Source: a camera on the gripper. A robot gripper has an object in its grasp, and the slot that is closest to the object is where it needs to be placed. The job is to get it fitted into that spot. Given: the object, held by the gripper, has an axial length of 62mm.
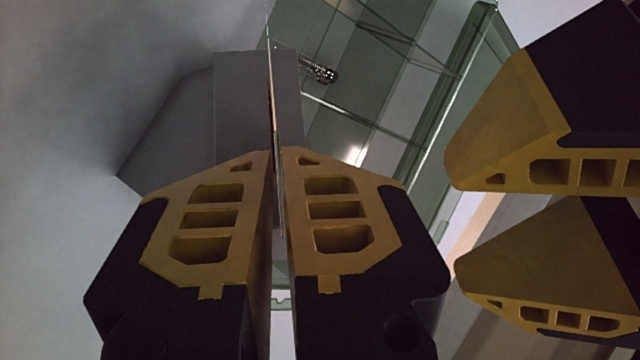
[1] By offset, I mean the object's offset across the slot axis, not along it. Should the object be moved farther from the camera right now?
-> Yes

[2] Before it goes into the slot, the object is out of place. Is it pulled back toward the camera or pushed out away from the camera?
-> Pulled back

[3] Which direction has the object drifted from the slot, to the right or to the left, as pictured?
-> It has drifted to the right.
